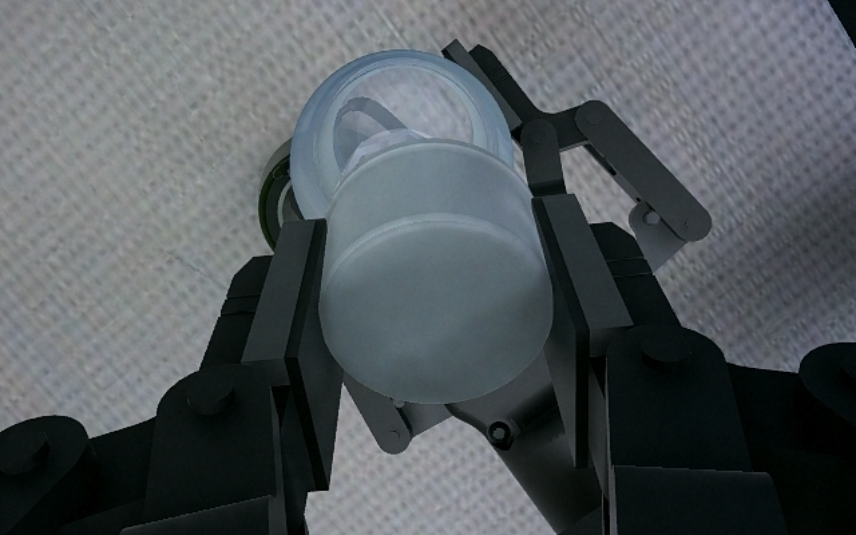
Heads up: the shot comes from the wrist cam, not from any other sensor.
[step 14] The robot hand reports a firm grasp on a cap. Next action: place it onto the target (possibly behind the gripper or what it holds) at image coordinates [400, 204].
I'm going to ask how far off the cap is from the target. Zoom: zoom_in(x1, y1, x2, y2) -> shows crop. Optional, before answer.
zoom_in(180, 10, 540, 370)
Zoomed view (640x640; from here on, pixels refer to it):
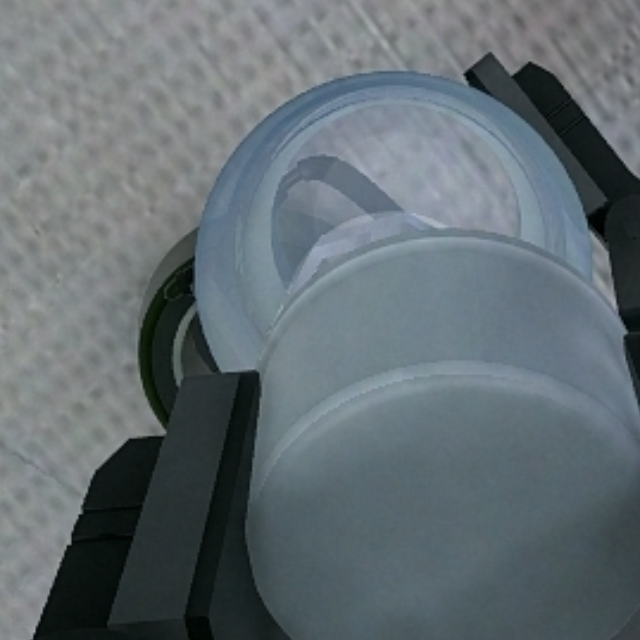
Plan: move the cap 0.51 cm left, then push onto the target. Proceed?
Not yet. Swing the cap's back end 20° up in the image, pivoting on its leading end. Then make that move, and guide it straight on.
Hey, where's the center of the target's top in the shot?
[392, 346]
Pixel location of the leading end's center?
[446, 403]
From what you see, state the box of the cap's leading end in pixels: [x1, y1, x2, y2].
[254, 226, 639, 554]
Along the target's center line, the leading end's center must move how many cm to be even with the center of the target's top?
Hard to tell from nearly end-on: probably 2.50 to 4.10 cm. A side view would settle it.
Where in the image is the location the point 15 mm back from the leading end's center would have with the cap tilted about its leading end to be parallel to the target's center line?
[452, 442]
